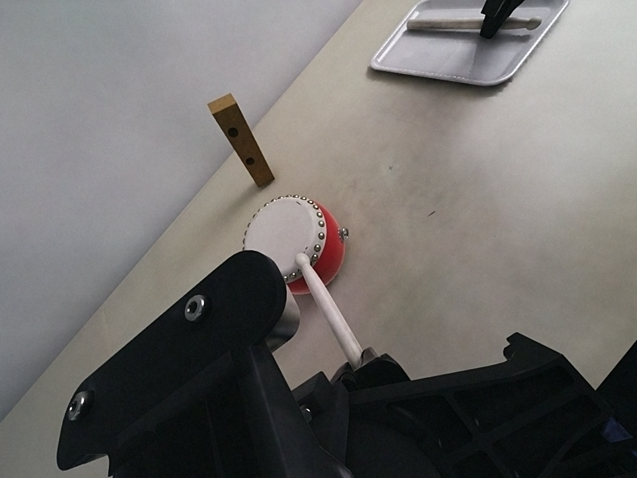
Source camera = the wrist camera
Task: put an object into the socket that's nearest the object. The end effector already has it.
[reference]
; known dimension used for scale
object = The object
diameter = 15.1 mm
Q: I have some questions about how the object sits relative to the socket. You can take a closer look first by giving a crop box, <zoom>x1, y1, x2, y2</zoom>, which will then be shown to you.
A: <zoom>170, 70, 390, 290</zoom>
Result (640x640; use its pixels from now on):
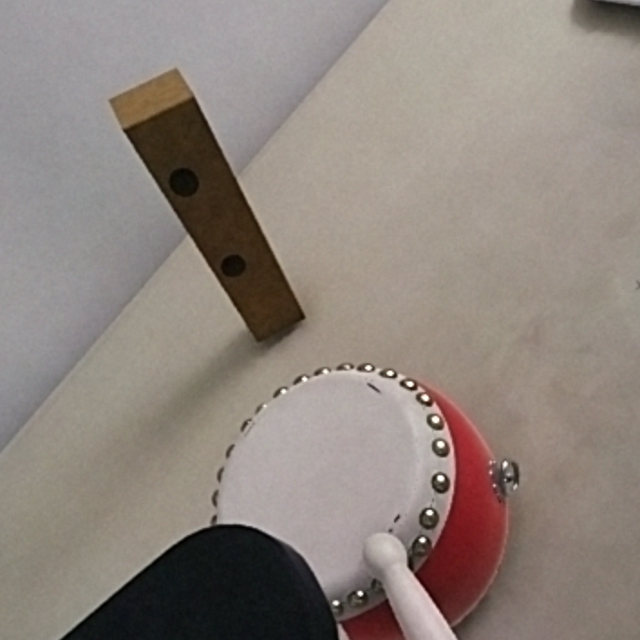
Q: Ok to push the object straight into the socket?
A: Yes. It's lined up and straight, so guide it straight in.
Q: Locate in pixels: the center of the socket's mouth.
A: (184, 182)
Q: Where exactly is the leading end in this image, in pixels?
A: (373, 537)
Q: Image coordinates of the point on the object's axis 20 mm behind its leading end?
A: (398, 581)
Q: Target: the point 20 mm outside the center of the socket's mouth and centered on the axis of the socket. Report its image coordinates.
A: (193, 200)
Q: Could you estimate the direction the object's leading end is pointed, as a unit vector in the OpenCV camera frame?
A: [-0.48, -0.72, 0.50]
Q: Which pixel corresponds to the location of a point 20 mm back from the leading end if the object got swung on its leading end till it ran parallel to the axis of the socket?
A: (397, 582)
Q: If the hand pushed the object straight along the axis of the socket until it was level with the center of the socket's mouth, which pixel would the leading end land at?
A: (183, 182)
